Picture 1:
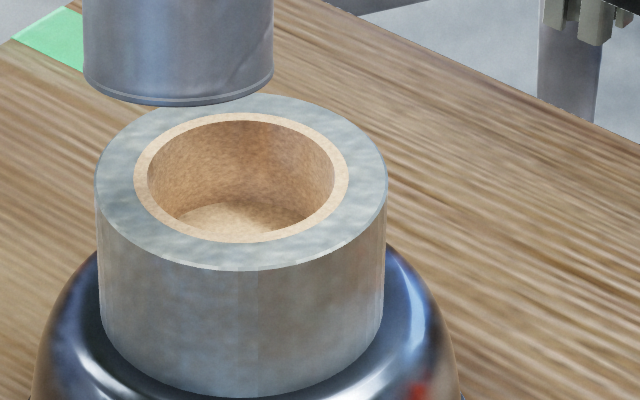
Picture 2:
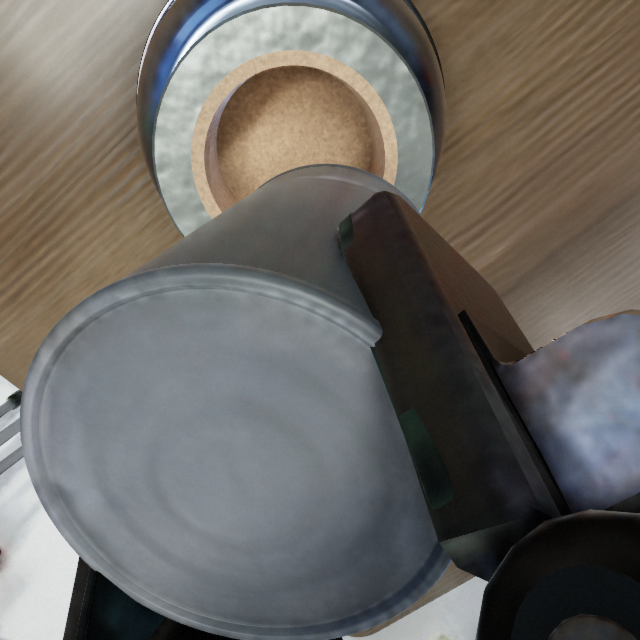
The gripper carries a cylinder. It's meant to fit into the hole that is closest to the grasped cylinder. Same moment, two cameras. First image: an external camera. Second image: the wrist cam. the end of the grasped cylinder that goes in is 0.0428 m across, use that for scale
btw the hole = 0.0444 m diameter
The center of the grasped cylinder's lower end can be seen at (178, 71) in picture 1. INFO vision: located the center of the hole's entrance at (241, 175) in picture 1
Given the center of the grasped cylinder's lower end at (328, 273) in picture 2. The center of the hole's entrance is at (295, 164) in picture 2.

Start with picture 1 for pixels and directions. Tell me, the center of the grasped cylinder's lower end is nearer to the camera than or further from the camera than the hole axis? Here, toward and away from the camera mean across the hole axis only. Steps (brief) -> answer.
Leading end at (178, 71), hole at (241, 175)
Gap along the axis ≈ 35.7 mm
Pushed straight in, it lands at (181, 197)
Its miss has a component of 21.3 px nearer to the camera
Scale that way ≈ 2.6 px/mm
Offset = 21.3 / 2.6 = 8.2 mm
Answer: nearer

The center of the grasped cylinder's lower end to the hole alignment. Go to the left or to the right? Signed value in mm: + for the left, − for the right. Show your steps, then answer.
Leading end at (178, 71), hole at (241, 175)
Gap along the axis ≈ 35.7 mm
Pushed straight in, it lands at (181, 197)
Its miss has a component of 59.6 px to the left
Scale that way ≈ 4.28 px/mm
Offset = 59.6 / 4.28 = 13.9 mm
Answer: -13.9

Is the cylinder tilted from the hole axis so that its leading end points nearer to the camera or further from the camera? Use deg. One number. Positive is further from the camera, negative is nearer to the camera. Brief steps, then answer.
If it were straight, the cylinder would be seen about 55° from end-on
It's seen about 68° from end-on
Its rear end leans 68 - 55 = 13° further from the camera, so its leading end points nearer to the camera
Answer: -13

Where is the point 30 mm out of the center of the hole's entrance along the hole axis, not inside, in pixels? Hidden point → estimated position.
(240, 70)

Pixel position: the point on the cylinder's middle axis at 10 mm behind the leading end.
(178, 29)

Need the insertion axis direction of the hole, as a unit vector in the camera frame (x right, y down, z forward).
[-0.02, 0.79, 0.61]

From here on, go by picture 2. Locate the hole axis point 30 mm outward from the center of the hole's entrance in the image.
(297, 191)

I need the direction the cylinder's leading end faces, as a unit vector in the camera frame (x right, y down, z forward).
[0.16, -0.39, 0.91]

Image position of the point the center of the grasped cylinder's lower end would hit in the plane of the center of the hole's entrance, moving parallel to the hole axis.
(319, 224)

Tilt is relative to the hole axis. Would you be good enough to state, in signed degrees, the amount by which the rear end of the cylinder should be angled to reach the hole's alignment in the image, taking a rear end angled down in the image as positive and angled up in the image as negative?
+2°

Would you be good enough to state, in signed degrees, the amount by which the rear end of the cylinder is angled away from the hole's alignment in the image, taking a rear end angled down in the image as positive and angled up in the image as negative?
-2°

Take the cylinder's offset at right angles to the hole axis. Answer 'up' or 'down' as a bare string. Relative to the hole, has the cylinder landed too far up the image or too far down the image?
down

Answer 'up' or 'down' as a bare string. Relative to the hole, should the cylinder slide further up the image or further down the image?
up
